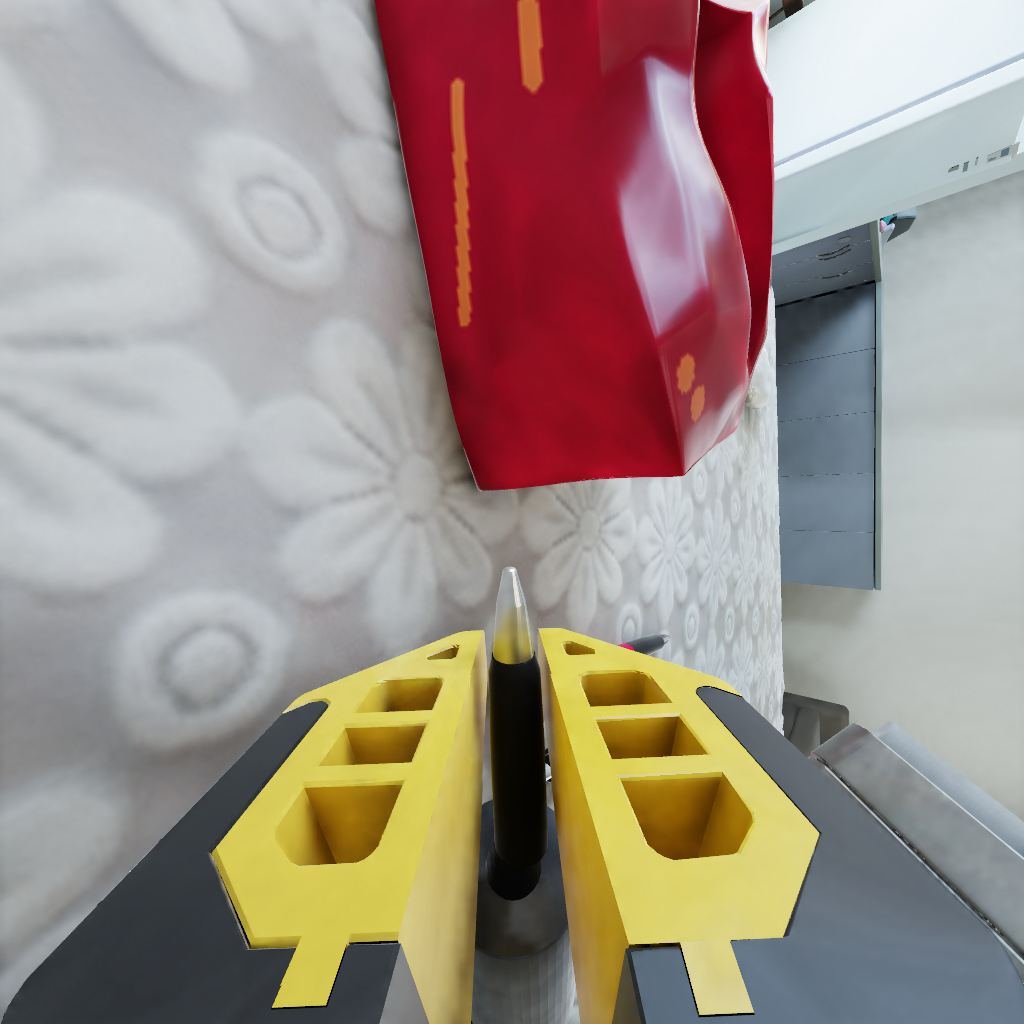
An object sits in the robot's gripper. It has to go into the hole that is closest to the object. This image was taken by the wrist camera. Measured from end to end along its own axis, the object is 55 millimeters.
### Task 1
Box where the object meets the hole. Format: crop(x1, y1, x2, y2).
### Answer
crop(380, 654, 750, 1024)
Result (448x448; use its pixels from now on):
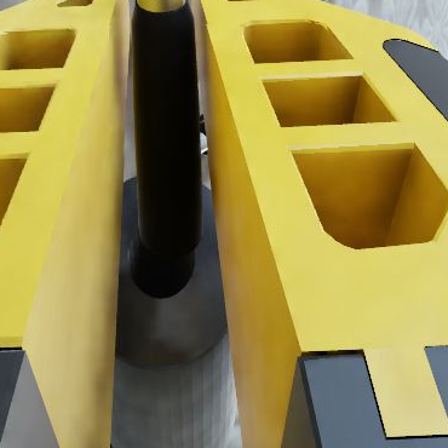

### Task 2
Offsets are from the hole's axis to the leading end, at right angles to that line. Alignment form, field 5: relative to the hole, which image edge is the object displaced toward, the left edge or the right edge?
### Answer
Right edge

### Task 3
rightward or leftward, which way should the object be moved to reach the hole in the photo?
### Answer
leftward

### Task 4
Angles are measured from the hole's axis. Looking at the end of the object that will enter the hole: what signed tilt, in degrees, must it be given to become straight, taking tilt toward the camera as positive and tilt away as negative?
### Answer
-16°
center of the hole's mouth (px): [160, 255]
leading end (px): [170, 226]
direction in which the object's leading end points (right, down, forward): [0.04, 0.98, 0.19]
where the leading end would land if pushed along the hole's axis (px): [171, 256]
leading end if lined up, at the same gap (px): [158, 225]
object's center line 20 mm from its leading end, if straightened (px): [166, 149]
